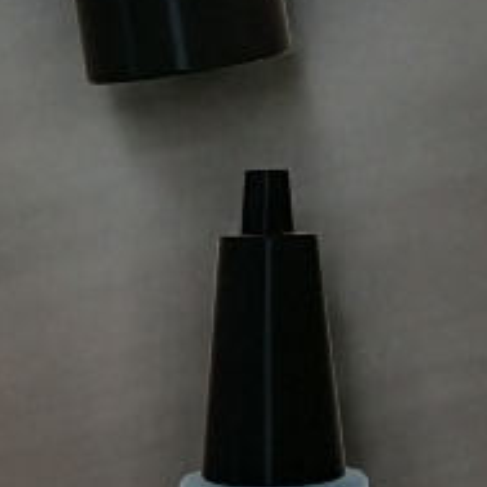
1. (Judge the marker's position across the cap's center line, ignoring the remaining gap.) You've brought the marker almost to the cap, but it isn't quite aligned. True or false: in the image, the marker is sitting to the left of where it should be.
False
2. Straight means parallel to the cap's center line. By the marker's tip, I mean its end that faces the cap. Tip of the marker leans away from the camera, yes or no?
Yes
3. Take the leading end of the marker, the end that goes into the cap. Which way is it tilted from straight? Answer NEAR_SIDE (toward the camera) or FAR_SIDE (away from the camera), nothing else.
FAR_SIDE
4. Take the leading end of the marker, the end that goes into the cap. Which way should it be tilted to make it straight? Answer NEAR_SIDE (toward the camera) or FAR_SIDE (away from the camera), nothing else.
NEAR_SIDE
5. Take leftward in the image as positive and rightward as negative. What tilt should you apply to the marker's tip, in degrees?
8°
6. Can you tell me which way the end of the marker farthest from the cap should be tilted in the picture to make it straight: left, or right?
Right
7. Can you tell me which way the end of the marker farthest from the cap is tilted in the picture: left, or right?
Left
